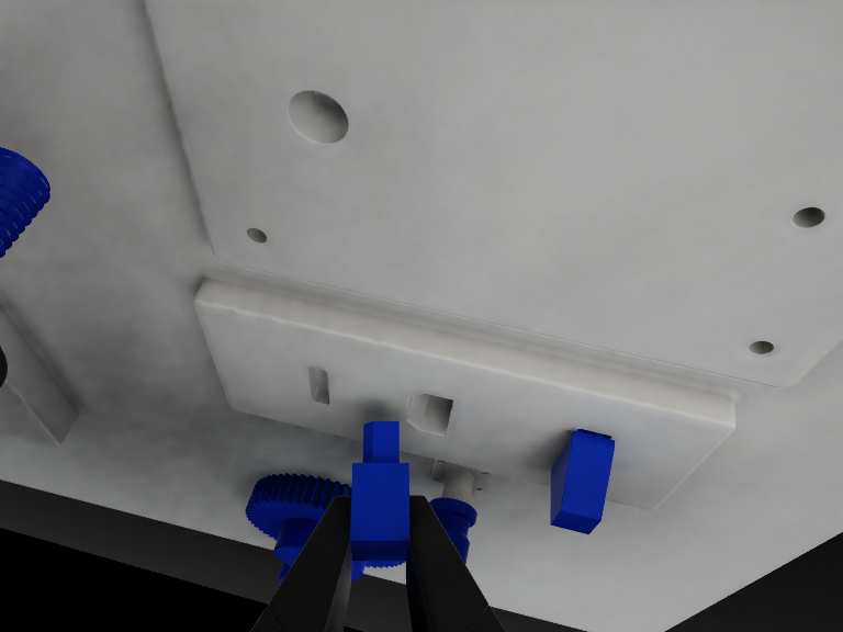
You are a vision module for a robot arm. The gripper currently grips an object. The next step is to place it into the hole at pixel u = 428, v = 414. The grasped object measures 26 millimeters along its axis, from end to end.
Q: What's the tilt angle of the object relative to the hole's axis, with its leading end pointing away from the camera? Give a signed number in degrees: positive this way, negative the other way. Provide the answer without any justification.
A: -4

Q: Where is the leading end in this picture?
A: (381, 434)

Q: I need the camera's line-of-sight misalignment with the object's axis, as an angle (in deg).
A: 70°

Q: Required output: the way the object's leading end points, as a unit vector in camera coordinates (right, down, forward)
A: [-0.02, -0.86, 0.51]

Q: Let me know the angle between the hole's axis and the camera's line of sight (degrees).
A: 62°

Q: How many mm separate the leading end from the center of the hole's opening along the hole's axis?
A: 7.7 mm

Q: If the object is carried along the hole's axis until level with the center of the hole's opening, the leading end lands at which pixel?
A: (389, 405)

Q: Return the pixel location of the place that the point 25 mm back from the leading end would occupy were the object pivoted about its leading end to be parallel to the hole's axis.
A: (350, 538)
